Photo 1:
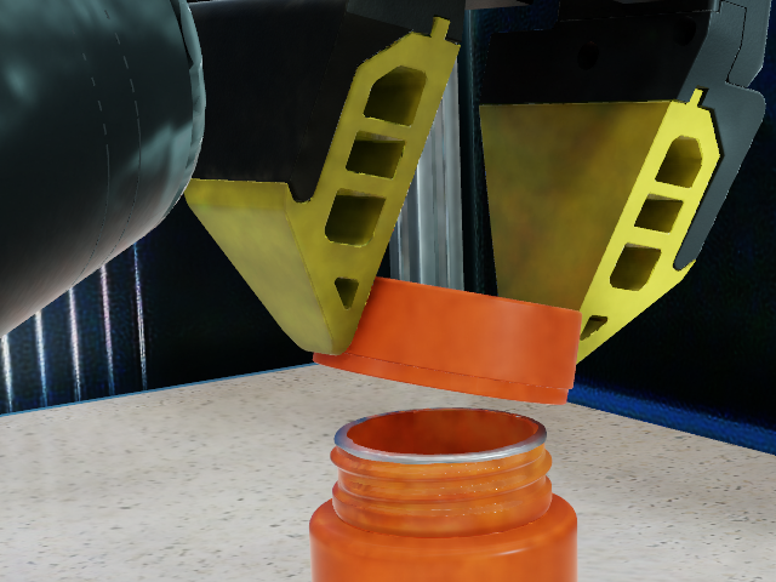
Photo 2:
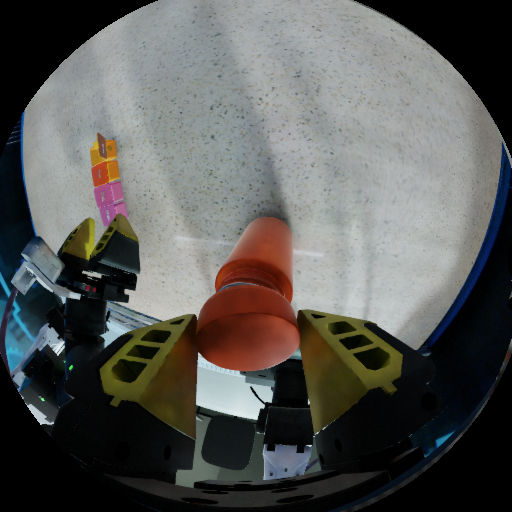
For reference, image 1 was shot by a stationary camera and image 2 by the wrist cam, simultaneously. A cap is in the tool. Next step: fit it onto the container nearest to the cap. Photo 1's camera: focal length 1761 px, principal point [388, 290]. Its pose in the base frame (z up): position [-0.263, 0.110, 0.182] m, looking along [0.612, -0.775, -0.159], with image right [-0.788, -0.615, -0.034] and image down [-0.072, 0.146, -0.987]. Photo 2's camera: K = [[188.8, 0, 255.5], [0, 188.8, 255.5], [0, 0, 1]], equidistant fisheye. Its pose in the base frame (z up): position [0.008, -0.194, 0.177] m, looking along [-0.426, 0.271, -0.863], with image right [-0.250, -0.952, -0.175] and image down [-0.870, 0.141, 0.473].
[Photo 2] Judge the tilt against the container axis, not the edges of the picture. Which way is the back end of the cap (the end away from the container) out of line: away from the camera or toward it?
Toward it
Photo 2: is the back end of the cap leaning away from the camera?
no
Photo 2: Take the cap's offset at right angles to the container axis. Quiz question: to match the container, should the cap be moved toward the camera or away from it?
Away from it
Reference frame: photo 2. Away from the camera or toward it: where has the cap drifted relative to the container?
Toward it
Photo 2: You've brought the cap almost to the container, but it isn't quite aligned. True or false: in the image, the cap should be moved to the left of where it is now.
True
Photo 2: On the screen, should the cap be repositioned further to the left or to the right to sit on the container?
It should be repositioned further to the left.
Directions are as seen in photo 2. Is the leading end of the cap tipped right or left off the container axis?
left
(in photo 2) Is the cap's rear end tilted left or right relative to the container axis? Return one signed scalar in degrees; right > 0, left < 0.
14
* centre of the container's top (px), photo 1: [440, 430]
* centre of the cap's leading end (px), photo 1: [438, 382]
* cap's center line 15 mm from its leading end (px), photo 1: [451, 306]
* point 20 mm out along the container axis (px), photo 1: [437, 328]
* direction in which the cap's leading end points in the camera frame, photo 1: [-0.17, 0.99, 0.00]
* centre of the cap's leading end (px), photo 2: [246, 320]
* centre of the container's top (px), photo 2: [246, 312]
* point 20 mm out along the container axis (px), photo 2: [238, 338]
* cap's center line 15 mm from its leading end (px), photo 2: [248, 343]
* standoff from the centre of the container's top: 9 mm
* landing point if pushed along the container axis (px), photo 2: [250, 309]
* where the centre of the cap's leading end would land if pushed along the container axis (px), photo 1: [440, 426]
